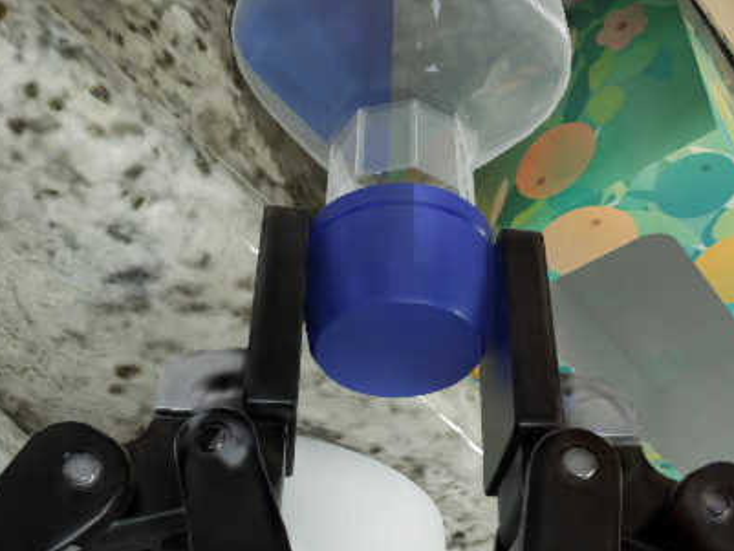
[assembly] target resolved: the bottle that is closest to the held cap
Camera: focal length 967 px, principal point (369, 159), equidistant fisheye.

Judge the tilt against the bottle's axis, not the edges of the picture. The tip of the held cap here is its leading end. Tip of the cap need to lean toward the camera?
No
